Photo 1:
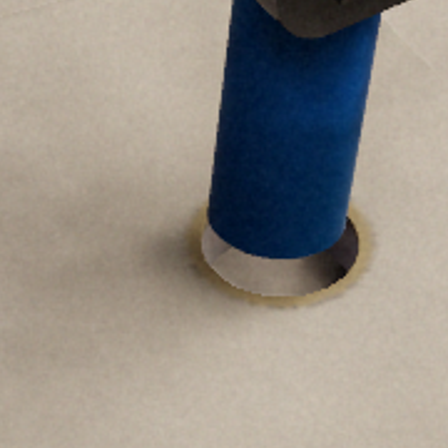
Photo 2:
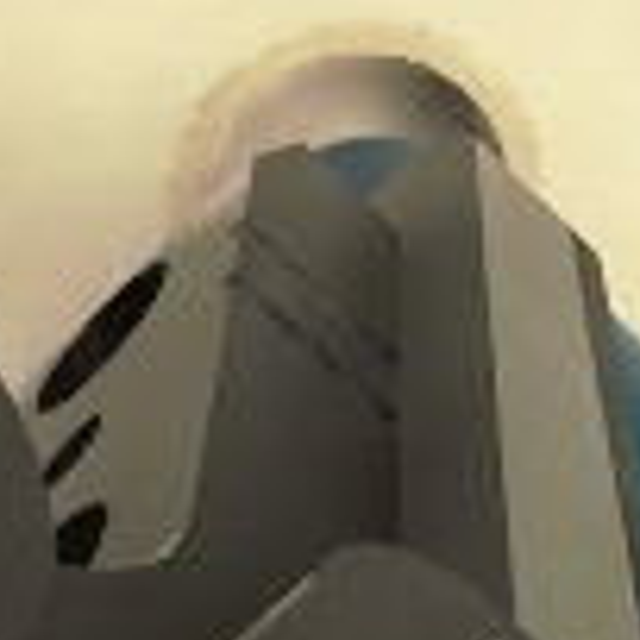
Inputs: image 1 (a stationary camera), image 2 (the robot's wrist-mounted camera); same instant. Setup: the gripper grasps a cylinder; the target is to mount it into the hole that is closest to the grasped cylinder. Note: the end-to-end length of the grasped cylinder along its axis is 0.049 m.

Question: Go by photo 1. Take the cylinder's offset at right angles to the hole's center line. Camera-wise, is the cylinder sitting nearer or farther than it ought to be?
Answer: nearer
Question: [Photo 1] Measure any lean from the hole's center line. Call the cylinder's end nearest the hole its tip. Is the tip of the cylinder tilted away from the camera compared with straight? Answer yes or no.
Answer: no
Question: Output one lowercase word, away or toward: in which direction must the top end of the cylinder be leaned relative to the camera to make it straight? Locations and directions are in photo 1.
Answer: toward
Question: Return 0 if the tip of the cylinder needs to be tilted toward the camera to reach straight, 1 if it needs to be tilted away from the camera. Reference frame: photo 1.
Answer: 1
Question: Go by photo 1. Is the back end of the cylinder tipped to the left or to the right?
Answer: right
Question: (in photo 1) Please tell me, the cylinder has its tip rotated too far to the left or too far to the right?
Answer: Too far to the left.
